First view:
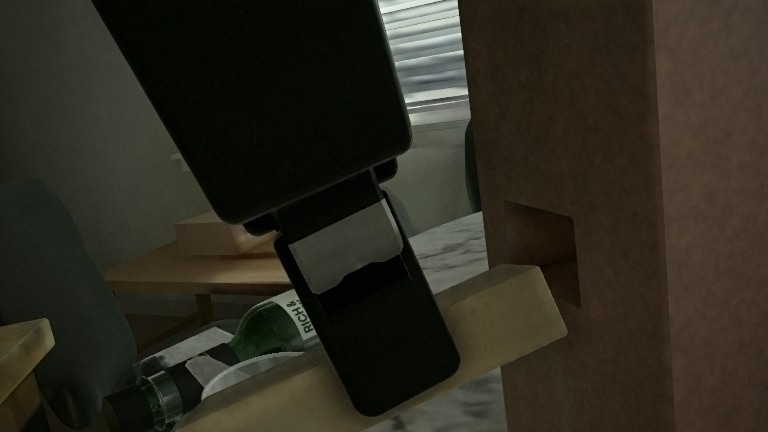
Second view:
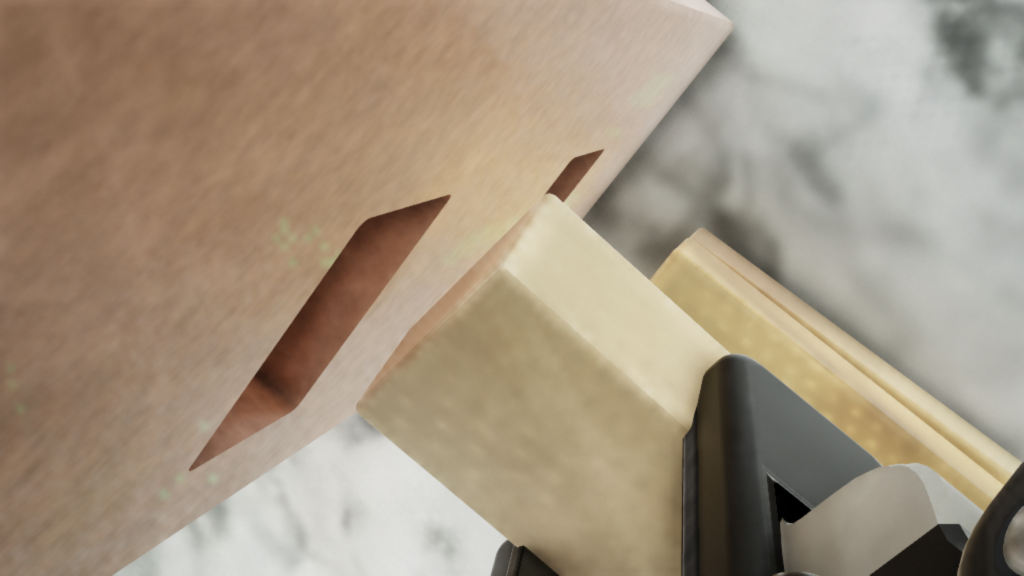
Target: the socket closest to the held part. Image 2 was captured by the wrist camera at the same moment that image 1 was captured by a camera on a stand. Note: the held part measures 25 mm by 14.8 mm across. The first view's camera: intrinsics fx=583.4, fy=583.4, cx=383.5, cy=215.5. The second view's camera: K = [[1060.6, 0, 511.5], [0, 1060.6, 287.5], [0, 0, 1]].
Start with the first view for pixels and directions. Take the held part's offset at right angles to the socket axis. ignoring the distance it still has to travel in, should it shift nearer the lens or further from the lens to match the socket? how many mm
further from the lens, 4.0 mm
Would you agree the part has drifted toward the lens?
Yes
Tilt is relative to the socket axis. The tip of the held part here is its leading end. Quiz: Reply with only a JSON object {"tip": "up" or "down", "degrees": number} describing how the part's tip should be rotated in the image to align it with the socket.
{"tip": "down", "degrees": 10}
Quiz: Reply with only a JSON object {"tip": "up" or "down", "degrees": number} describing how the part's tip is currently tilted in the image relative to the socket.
{"tip": "up", "degrees": 10}
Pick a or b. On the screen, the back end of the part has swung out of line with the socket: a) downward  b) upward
a
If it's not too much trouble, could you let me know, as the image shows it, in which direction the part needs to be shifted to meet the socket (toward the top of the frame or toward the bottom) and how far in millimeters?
Toward the top of the frame, 9.5 mm
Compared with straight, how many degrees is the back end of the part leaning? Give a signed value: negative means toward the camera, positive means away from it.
+10°
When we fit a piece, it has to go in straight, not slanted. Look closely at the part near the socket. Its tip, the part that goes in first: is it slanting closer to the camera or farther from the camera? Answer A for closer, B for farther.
A
